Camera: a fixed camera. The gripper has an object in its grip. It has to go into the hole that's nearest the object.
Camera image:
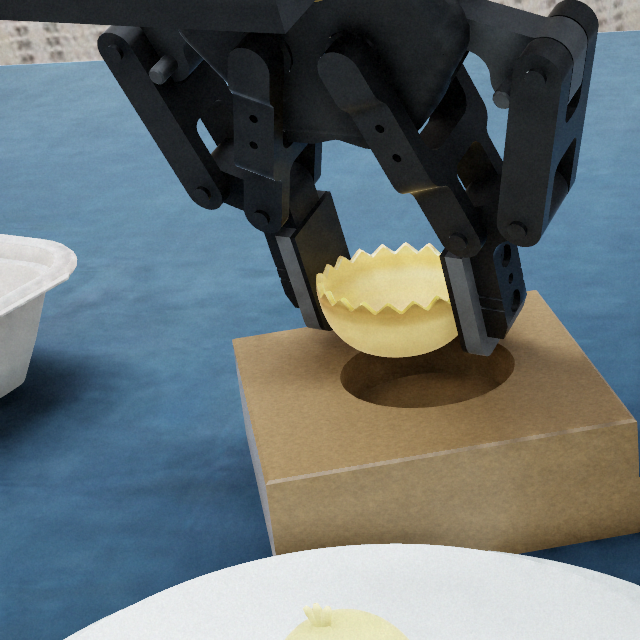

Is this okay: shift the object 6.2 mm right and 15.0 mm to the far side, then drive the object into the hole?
Not yet. That move goes the wrong way. Move the object 6.2 mm right and 15.0 mm to the near side. Then push it straight in.
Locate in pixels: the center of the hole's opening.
(426, 368)
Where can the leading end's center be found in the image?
(402, 340)
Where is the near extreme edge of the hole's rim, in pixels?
(431, 407)
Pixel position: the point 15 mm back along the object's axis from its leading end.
(398, 292)
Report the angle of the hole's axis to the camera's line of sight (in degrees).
65
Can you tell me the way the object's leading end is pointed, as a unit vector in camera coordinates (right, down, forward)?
[0.09, 0.91, 0.40]
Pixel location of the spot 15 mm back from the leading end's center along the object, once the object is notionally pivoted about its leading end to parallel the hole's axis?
(397, 292)
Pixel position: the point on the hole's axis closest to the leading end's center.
(426, 359)
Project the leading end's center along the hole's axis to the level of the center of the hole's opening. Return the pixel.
(403, 349)
